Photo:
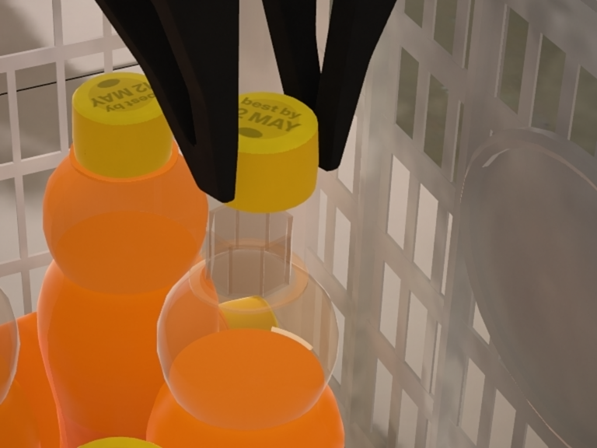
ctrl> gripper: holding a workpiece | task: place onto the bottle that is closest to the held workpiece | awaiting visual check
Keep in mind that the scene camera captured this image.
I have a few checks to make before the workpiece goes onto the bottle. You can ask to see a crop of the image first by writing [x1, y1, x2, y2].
[110, 60, 350, 300]
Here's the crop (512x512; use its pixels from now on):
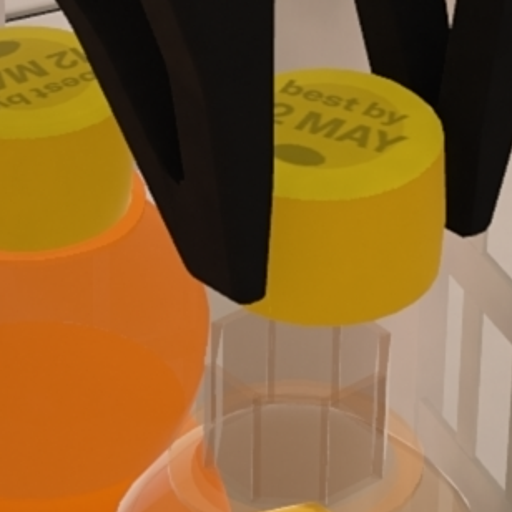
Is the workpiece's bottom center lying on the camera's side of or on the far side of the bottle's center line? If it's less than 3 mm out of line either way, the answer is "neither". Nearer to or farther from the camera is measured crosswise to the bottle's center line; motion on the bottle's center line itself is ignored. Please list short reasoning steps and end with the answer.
Bottom at [324, 259], bottle at [298, 348]
Gap along the axis ≈ 8.1 mm
Pushed straight on, it lands at [323, 314]
Its miss has a component of 34.7 px away from the camera
Scale that way ≈ 4.8 px/mm
Offset = 34.7 / 4.8 = 7.2 mm
Final answer: far side
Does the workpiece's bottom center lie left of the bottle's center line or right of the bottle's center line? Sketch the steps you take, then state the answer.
Bottom at [324, 259], bottle at [298, 348]
Gap along the axis ≈ 8.1 mm
Pushed straight on, it lands at [323, 314]
Its miss has a component of 24.1 px right
Scale that way ≈ 8.4 px/mm
Offset = 24.1 / 8.4 = 2.9 mm
Final answer: right
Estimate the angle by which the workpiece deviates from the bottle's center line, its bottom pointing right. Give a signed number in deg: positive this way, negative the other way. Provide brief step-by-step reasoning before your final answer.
Bottom at [324, 259]
10 mm back along its center line: [324, 189]
If it were straight, that would be at [326, 188]
The difference has a component of 1.7 px left
At about 8.55 px/mm, that's 1.7 / 8.55 = 0.2 mm
Its tail end leans asin(0.2 / 10) = 1° that way, so its bottom points right
Final answer: 1
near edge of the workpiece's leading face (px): [323, 327]
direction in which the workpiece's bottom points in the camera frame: [-0.01, 0.81, 0.59]
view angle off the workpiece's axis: 55°
